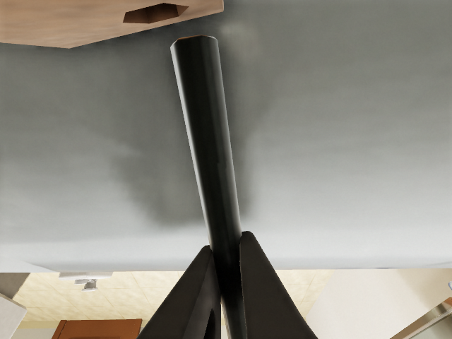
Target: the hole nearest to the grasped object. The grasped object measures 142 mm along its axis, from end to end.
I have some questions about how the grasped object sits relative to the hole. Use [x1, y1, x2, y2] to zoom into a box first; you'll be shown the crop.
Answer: [80, 0, 340, 260]
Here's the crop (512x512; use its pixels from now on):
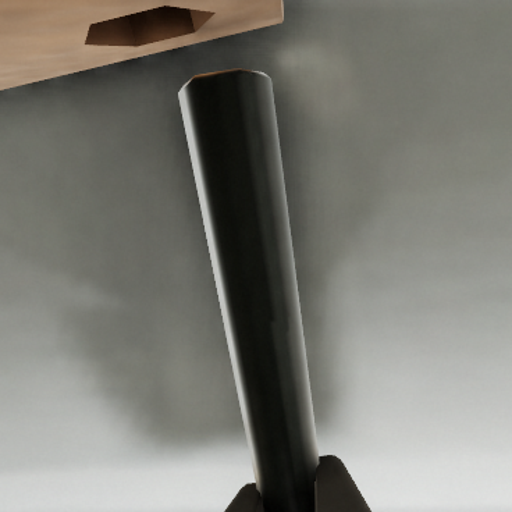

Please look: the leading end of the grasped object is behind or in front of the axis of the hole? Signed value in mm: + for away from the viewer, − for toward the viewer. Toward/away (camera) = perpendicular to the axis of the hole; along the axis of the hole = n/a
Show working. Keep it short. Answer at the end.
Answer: Leading end at (223, 78), hole at (149, 29)
Gap along the axis ≈ 4.0 mm
Pushed straight in, it lands at (211, 27)
Its miss has a component of 10.9 px away from the viewer
Scale that way ≈ 2.85 px/mm
Offset = 10.9 / 2.85 = 3.8 mm
Final answer: 3.8

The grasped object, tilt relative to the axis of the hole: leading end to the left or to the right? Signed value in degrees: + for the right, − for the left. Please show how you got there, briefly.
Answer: Leading end at (223, 78)
50 mm back along its center line: (290, 492)
If it were straight, that would be at (311, 468)
The difference has a component of 26.2 px to the left
At about 7.03 px/mm, that's 26.2 / 7.03 = 3.7 mm
Its rear end leans asin(3.7 / 50) = 4° that way, so its leading end points to the right
Final answer: 4

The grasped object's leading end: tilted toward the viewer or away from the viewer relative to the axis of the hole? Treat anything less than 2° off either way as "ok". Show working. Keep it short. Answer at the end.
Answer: If it were straight, the grasped object would be seen about 84° from end-on
It's seen about 80° from end-on
Its rear end leans 84 - 80 = 4° toward the viewer, so its leading end points away from the viewer
Final answer: away

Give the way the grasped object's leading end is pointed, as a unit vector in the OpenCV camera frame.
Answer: [-0.13, -0.92, -0.37]
